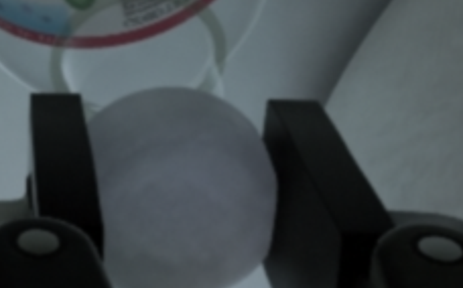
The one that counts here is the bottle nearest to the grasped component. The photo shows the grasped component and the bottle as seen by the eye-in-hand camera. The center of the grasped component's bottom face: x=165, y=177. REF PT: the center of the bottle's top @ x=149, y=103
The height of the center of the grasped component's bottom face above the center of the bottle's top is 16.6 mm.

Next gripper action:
Swing the grasped component's back end 14° away from the camera, pivoting on its leading end. Then guide it straight on.
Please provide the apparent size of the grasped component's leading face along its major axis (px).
207 px
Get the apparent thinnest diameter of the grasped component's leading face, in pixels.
178 px
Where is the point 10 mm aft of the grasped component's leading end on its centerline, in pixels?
x=175, y=215
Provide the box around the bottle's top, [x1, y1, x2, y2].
[73, 42, 223, 159]
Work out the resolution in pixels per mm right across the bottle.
6.8
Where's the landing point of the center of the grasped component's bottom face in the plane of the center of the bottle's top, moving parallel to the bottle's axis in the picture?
x=145, y=102
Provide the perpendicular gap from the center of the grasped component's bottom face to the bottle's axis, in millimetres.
1 mm
